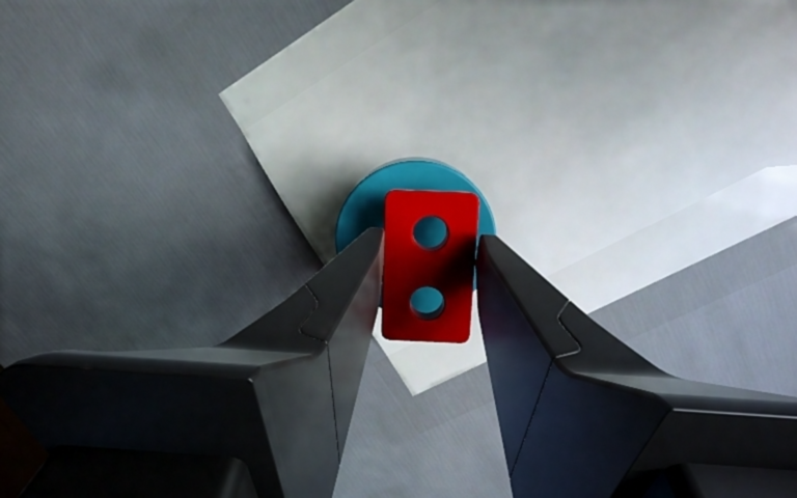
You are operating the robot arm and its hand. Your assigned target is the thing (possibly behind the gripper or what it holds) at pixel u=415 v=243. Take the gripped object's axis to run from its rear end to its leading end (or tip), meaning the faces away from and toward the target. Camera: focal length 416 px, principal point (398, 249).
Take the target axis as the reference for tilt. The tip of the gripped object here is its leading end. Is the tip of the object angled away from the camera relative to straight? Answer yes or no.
yes

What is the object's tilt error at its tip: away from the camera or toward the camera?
The tip is off by 7° away from the camera.

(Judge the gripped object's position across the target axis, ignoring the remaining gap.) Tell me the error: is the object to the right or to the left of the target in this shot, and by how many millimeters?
To the right, 3.3 millimeters

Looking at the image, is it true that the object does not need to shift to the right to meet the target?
Yes

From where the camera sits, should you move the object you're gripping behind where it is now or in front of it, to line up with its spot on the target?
In front

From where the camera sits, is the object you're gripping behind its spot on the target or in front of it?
Behind

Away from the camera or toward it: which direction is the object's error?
Away from the camera.
